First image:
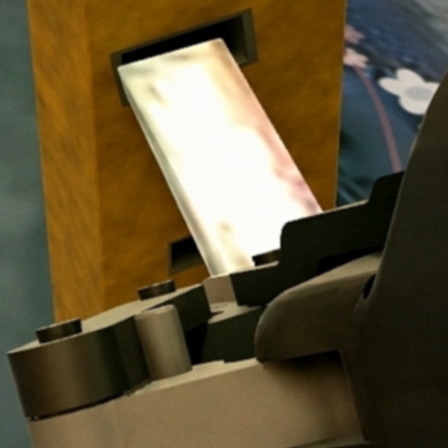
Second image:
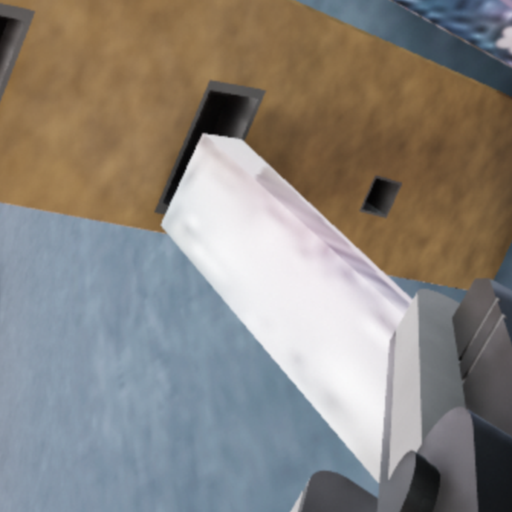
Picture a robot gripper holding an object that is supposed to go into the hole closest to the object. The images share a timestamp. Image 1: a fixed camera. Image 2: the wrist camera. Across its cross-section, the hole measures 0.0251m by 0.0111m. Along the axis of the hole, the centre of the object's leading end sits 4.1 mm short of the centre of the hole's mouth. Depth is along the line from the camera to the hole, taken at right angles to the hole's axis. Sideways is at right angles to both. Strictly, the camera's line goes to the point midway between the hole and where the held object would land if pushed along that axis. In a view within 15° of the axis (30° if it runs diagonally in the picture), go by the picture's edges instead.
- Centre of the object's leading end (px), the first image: (170, 65)
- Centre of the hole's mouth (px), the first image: (185, 57)
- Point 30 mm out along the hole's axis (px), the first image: (265, 157)
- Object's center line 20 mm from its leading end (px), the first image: (213, 145)
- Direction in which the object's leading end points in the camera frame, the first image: [-0.36, -0.75, 0.56]
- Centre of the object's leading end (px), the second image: (196, 179)
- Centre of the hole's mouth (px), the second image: (210, 150)
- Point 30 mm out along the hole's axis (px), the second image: (295, 223)
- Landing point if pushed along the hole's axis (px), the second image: (187, 170)
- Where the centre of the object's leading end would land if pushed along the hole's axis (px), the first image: (160, 52)
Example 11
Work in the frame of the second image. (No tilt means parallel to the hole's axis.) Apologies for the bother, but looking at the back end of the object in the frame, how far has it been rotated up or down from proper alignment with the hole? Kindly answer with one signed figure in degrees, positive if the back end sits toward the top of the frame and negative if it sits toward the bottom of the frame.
-1.8°
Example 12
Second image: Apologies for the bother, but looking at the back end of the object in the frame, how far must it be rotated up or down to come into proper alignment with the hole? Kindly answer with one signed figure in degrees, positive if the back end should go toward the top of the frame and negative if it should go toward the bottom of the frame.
+1.8°
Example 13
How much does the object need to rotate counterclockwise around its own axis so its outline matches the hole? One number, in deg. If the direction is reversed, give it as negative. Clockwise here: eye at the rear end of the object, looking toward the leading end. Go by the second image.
-1.0
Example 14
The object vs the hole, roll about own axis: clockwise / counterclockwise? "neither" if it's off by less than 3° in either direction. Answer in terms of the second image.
neither
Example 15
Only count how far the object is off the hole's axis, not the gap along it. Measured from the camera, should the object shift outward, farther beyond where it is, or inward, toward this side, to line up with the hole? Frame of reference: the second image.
Outward
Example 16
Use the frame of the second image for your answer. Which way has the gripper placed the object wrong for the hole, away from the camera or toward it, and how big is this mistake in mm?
Toward the camera, 0.9 mm.
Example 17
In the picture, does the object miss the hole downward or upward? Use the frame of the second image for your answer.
It misses downward in the picture.
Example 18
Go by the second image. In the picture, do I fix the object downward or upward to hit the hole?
Fix it upward in the picture.
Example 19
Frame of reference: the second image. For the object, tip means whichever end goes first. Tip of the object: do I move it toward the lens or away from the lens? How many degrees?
Away from the lens, 8.5°
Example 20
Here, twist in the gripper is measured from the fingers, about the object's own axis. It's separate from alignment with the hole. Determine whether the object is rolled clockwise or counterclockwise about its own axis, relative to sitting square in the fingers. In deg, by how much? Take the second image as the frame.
1.7° counterclockwise
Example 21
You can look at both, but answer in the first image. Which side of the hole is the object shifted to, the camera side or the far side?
The camera side, 5.2 mm.
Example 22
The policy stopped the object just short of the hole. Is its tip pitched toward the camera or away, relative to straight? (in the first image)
Its tip is pitched toward the camera.
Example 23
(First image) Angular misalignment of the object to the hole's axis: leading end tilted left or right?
Right
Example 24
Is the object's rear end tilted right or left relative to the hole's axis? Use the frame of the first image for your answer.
Left
